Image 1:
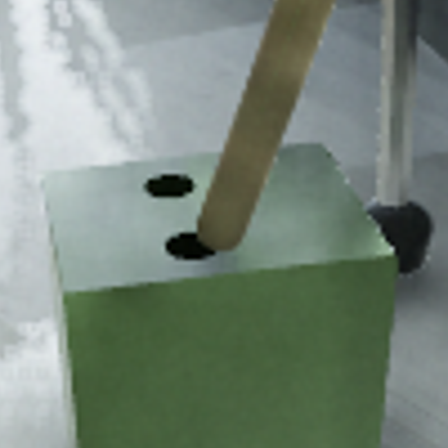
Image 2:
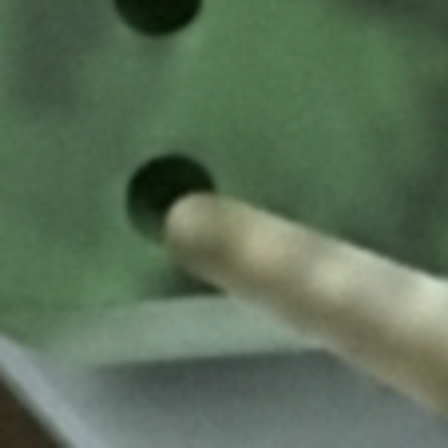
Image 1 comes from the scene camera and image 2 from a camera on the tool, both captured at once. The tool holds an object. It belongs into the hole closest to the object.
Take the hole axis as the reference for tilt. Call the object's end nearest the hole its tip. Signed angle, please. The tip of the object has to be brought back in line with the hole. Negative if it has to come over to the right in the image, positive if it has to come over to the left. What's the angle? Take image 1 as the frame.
-18°
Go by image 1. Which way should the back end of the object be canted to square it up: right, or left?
It should be canted left.
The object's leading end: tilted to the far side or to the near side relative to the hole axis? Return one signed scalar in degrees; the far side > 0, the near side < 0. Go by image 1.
8
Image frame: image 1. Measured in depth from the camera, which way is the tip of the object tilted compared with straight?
Away from the camera
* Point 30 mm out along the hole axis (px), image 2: (89, 144)
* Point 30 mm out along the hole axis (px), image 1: (180, 5)
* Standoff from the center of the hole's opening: 2.0 mm
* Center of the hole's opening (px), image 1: (192, 245)
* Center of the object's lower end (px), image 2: (201, 232)
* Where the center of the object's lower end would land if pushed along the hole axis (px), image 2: (205, 235)
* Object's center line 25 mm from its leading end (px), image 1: (283, 60)
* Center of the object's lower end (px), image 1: (216, 240)
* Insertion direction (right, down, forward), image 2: [0.20, 0.17, 0.96]
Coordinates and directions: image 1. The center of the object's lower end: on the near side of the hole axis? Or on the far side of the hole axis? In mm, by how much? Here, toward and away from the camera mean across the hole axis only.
Near side, 2.2 mm
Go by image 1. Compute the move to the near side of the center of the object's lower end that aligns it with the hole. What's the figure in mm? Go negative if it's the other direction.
-2.2
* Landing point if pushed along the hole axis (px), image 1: (216, 254)
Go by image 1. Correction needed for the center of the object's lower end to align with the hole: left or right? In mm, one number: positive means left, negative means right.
2.8
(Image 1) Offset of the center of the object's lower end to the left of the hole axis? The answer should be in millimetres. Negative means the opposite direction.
-2.8
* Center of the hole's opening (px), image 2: (171, 200)
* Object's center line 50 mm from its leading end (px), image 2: (306, 277)
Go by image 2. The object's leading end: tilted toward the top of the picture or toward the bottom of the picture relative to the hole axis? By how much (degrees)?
Up, 10°
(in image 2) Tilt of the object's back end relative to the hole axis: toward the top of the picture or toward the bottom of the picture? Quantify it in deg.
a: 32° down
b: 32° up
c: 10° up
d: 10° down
d
